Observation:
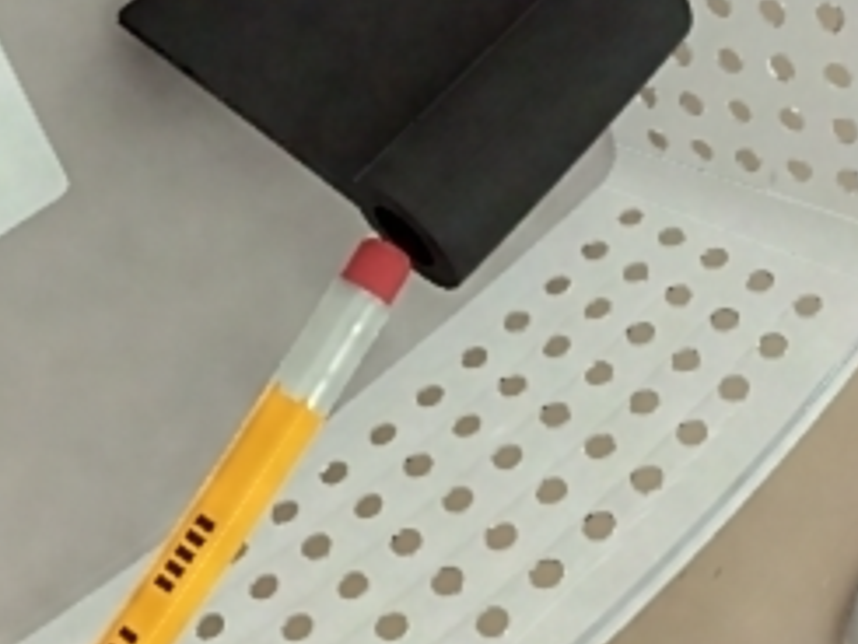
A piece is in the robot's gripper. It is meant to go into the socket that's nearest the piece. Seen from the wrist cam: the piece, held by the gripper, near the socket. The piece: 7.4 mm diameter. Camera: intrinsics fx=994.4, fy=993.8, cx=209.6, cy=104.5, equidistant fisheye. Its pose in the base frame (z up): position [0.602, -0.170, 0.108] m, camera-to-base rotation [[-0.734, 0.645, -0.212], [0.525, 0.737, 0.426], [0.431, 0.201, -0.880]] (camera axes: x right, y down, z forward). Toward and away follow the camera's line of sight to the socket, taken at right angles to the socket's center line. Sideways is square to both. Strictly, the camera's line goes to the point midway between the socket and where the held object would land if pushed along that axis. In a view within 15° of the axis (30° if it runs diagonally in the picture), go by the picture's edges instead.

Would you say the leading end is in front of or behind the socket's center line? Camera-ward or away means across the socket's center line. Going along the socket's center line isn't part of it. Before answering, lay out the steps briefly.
Leading end at (391, 248), socket at (403, 236)
Gap along the axis ≈ 3.3 mm
Pushed straight in, it lands at (411, 228)
Its miss has a component of 11.4 px toward the viewer
Scale that way ≈ 2.34 px/mm
Offset = 11.4 / 2.34 = 4.9 mm
So: In front
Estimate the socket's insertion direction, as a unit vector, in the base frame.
[-1.00, 0.00, 0.00]
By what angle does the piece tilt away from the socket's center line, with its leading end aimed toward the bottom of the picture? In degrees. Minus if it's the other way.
-15
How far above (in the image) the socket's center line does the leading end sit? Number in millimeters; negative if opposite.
0.0
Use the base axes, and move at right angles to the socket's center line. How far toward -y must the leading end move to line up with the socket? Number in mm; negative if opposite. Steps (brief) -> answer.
Move toward the bottom of the picture ≈ 0.0 mm, along [0.00, 0.77, 0.63]
Move away from the viewer ≈ 4.9 mm, along [0.00, 0.63, -0.77]
y: 0.0 × 0.77 + 4.9 × 0.63 = 3.1 mm
So: -3.1
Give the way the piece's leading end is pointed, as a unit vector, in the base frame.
[-0.97, -0.23, -0.11]
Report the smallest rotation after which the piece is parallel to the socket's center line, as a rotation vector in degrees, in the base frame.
[0, 7, -13]
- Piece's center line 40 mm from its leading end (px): (197, 552)
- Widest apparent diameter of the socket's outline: 82 px
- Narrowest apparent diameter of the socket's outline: 22 px
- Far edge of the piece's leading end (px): (386, 251)
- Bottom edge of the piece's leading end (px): (416, 263)
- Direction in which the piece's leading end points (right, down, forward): [0.54, -0.82, 0.21]
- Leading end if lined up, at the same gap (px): (383, 255)
